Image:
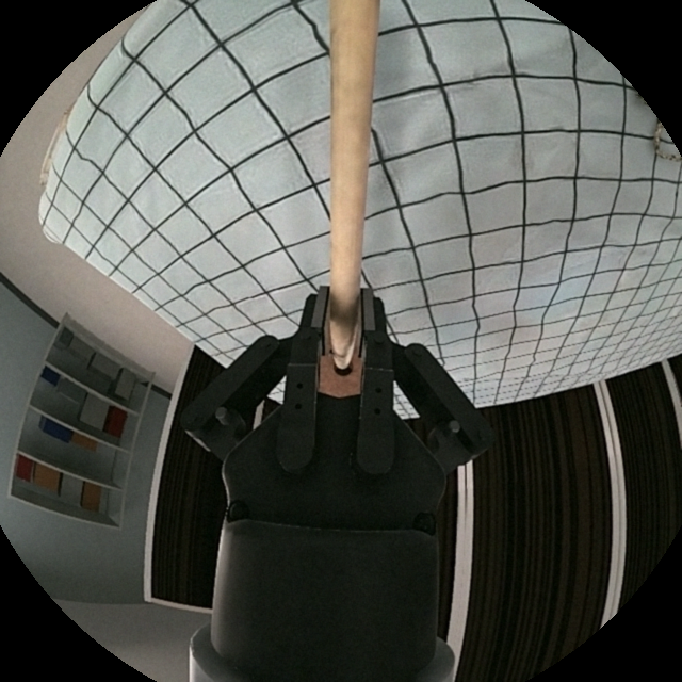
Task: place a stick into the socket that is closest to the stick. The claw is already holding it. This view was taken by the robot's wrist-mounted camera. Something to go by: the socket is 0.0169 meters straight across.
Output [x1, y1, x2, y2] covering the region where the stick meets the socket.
[280, 290, 390, 400]
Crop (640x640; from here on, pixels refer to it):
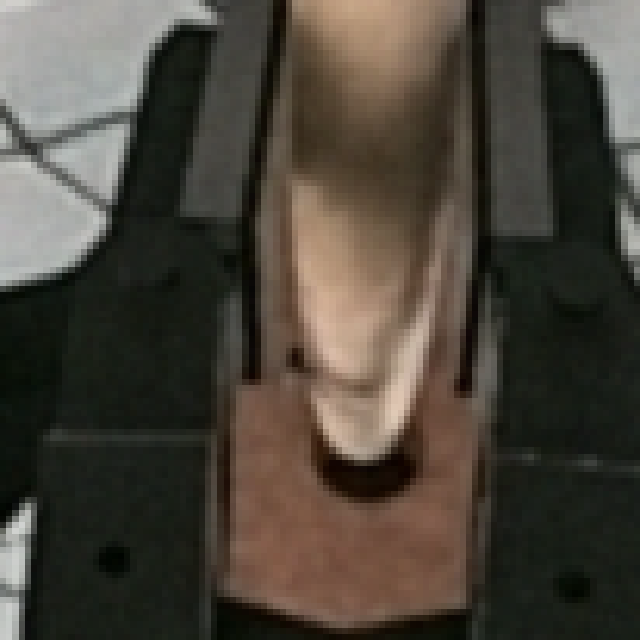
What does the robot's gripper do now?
Tilt the stick's rear end 4° toward the camera, pivoting on its leading end. Move the stick 2.2 mm away from the camera. Then guide it straight in.
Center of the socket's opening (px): (367, 450)
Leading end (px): (362, 427)
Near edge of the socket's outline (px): (368, 503)
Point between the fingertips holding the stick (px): (375, 92)
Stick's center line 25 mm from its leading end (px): (366, 321)
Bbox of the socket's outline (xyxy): [309, 399, 425, 502]
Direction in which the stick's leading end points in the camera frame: [-0.02, 0.59, 0.80]
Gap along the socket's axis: 11.5 mm
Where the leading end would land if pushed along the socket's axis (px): (363, 464)
